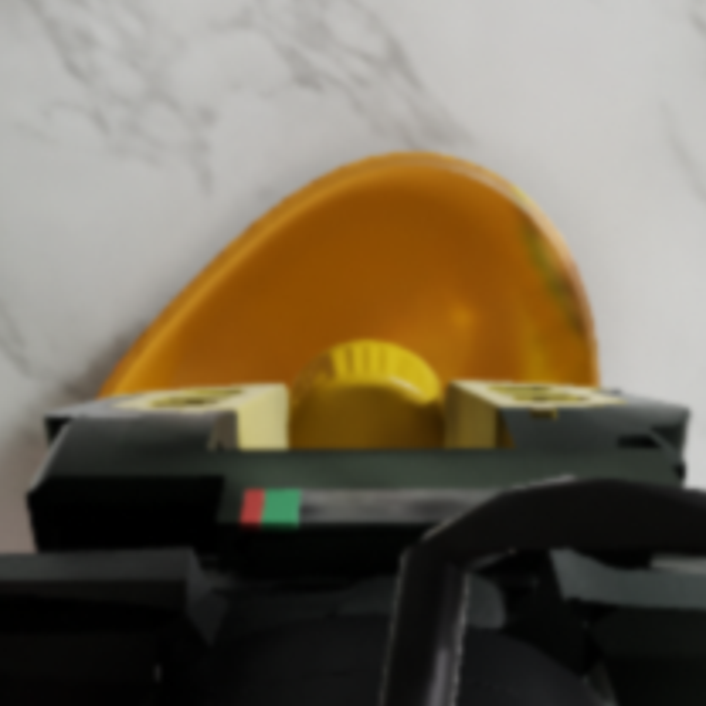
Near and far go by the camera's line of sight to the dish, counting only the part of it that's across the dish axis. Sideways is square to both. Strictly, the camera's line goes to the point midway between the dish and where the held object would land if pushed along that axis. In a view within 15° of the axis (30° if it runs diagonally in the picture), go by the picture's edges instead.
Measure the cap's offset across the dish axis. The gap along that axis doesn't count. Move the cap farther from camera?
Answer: Yes
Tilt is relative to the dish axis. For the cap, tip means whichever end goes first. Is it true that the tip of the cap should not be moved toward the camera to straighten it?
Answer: Yes
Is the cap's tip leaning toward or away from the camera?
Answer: It's leaning toward the camera.
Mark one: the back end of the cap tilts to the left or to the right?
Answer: left
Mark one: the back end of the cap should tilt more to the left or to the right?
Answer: right
